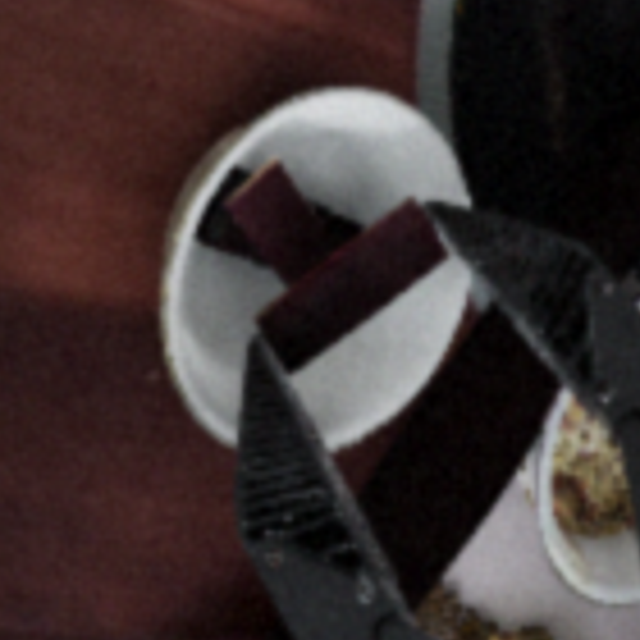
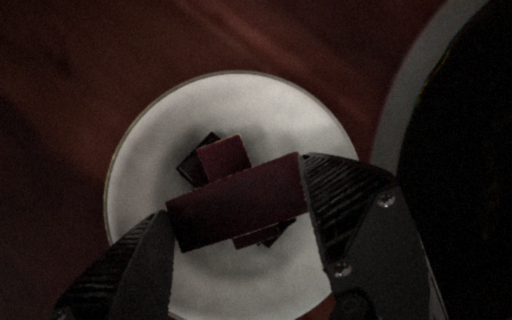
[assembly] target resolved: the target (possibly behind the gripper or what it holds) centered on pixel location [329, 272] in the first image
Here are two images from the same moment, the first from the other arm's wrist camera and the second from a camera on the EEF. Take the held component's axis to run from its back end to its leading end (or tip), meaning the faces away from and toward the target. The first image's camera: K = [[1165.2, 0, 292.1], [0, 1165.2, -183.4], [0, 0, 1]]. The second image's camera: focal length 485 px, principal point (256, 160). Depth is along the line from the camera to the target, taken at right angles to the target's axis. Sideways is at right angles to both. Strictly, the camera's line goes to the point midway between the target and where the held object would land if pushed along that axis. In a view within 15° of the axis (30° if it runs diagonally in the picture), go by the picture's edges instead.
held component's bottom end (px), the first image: (351, 283)
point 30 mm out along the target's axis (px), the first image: (387, 307)
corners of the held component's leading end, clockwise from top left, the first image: (248, 317), (413, 194), (449, 252), (289, 374)
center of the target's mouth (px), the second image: (236, 201)
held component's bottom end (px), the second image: (239, 204)
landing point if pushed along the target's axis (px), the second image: (238, 202)
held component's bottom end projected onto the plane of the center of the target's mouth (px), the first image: (332, 272)
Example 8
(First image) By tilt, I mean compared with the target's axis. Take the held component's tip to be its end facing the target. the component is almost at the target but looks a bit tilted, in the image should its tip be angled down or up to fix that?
its tip should be angled down.
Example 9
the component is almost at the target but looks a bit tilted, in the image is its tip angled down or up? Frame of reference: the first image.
its tip is angled up.
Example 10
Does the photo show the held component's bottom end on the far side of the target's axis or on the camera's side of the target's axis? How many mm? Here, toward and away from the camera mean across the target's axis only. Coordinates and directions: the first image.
1 mm to the far side
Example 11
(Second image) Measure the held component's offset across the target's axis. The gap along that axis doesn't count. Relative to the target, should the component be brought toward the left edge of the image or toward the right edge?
It should be brought toward the left edge.
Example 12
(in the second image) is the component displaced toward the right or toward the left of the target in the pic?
toward the right
